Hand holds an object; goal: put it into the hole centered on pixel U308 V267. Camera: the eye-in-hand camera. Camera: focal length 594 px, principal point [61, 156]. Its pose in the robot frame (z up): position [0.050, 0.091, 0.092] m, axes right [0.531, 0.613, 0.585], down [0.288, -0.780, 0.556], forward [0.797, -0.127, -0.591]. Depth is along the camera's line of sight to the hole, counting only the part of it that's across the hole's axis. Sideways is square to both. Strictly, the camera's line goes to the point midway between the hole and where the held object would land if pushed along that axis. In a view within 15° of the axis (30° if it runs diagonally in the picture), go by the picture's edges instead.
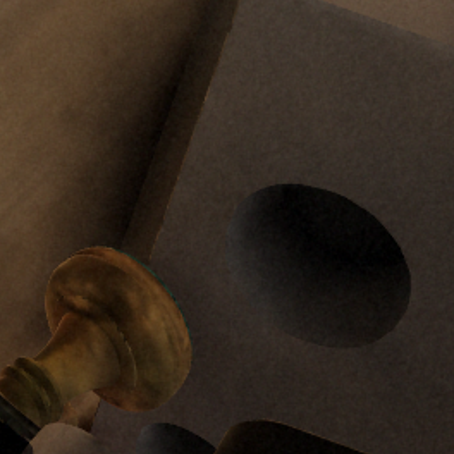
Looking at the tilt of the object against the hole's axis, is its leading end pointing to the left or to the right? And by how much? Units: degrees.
5 degrees right
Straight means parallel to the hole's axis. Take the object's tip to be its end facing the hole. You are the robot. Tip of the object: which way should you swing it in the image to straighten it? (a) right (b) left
b
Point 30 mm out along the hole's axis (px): [246, 356]
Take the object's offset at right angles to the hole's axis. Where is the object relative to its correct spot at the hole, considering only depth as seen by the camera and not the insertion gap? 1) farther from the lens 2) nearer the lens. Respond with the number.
1
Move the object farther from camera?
No
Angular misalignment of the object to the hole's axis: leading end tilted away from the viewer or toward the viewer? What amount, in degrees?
4 degrees toward
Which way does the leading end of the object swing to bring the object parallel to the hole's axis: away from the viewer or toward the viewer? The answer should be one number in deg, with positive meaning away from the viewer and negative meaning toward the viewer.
+4
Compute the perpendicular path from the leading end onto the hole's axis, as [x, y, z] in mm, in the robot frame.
[-5.9, 18.5, 21.8]
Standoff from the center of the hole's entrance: 2.05 cm
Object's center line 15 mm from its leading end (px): [78, 355]
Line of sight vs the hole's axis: 34 degrees
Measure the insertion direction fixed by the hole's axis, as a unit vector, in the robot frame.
[0.80, 0.54, -0.24]
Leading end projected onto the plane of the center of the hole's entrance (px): [178, 268]
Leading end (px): [129, 315]
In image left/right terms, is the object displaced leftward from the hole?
Yes
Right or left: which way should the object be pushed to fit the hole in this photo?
It should be pushed to the right.
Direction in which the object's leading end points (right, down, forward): [0.70, -0.32, 0.64]
